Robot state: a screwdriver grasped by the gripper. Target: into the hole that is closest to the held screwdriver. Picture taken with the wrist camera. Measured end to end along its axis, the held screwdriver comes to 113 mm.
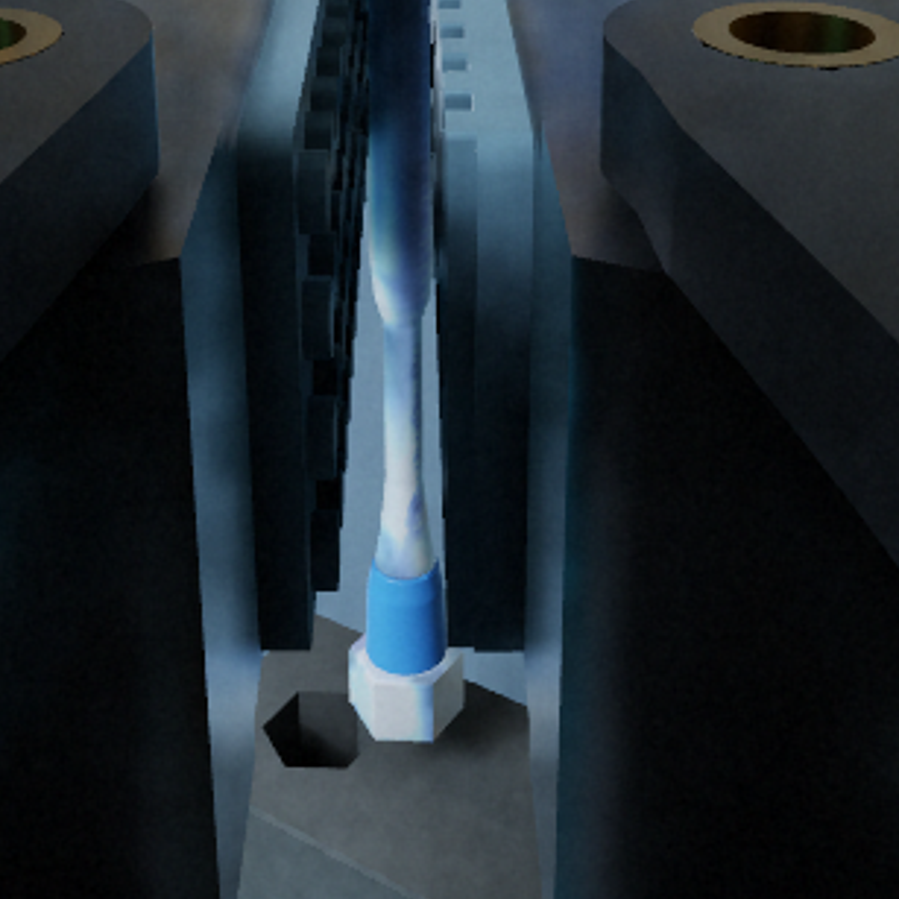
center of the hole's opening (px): [321, 728]
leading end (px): [407, 707]
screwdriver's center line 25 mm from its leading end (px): [404, 449]
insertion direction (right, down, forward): [0.02, 0.94, 0.33]
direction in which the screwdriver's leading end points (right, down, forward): [0.01, 0.95, 0.32]
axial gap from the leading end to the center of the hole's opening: 4.6 mm
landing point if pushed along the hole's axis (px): [408, 750]

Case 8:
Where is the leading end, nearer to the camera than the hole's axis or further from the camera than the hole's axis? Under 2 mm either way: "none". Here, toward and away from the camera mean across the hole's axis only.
nearer

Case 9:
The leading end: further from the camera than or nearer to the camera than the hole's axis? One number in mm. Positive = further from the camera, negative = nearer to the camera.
-3.1

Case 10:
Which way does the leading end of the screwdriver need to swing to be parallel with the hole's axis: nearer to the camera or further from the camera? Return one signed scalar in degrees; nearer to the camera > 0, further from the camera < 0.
-1
